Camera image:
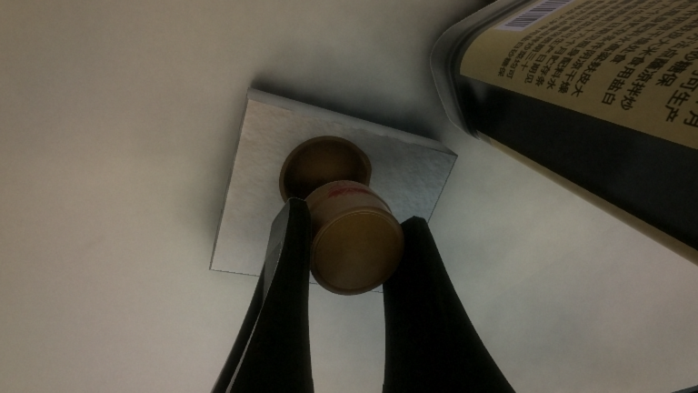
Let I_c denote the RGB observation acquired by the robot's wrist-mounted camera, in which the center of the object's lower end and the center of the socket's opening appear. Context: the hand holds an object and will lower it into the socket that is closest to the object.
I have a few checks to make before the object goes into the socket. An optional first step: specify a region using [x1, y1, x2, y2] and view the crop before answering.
[260, 80, 480, 300]
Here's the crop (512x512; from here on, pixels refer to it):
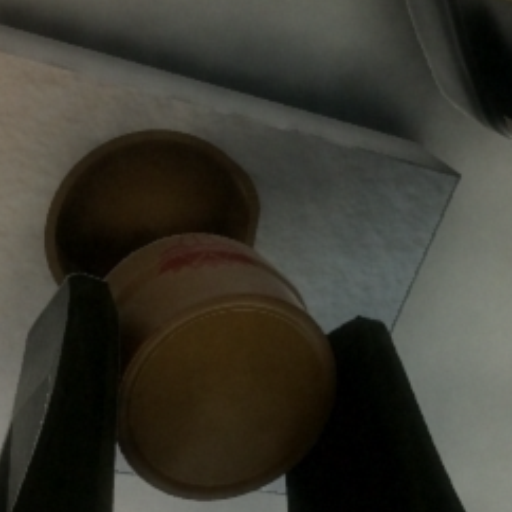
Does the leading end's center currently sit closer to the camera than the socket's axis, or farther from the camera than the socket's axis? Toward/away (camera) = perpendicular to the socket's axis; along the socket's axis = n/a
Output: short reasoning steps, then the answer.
Leading end at (185, 331), socket at (154, 233)
Gap along the axis ≈ 26.7 mm
Pushed straight in, it lands at (157, 260)
Its miss has a component of 26.3 px farther from the camera
Scale that way ≈ 5.01 px/mm
Offset = 26.3 / 5.01 = 5.2 mm
Answer: Farther
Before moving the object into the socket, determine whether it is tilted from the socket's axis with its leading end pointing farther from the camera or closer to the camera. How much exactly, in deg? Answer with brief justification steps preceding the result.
Leading end at (185, 331)
20 mm back along its center line: (224, 394)
If it were straight, that would be at (213, 403)
The difference has a component of 3.1 px closer to the camera
At about 6.01 px/mm, that's 3.1 / 6.01 = 0.5 mm
Its tail end leans asin(0.5 / 20) = 1° that way, so its leading end points farther from the camera
Answer: Farther, 1°
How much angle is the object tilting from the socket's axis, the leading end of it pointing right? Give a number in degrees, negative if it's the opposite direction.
-5
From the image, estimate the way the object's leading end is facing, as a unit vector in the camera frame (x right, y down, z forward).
[-0.29, -0.37, 0.88]
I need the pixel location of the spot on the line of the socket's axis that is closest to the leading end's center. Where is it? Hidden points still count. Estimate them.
(182, 301)
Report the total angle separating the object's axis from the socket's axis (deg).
6°
